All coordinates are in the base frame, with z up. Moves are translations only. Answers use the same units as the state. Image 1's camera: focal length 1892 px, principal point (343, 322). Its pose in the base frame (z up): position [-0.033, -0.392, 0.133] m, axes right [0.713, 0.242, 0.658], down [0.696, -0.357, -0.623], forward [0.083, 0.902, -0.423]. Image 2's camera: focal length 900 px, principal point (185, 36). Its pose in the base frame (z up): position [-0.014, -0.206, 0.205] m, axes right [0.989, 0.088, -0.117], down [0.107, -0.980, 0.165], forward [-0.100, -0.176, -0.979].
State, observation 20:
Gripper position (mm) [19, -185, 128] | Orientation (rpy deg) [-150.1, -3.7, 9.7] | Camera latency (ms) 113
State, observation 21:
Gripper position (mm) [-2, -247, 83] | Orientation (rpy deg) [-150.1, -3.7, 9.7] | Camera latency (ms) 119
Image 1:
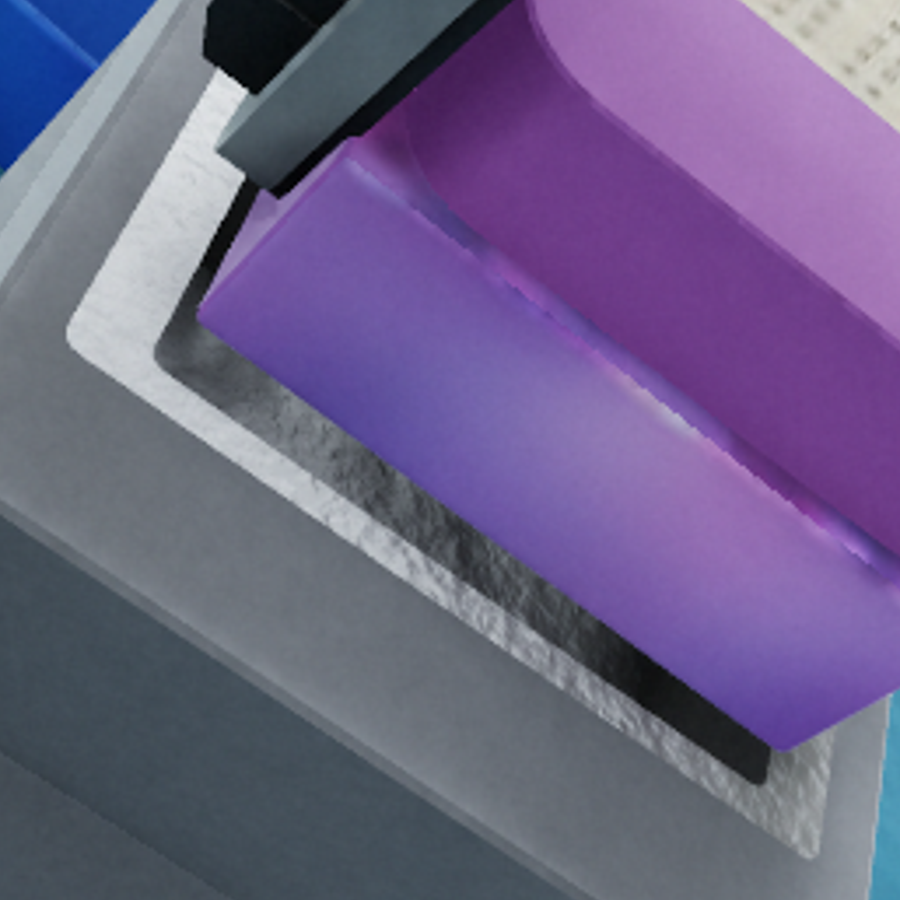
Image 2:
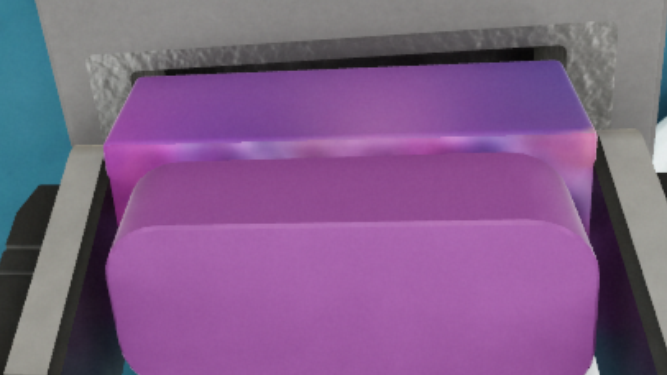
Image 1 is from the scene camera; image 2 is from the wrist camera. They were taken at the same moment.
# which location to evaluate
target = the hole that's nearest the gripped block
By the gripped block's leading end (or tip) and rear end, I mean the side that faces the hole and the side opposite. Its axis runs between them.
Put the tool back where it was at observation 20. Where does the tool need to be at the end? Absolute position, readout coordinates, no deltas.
[19, -185, 128]
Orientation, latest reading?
[-150.1, -3.7, 9.7]
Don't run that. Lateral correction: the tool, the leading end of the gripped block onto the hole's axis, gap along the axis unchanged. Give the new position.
[-2, -247, 83]
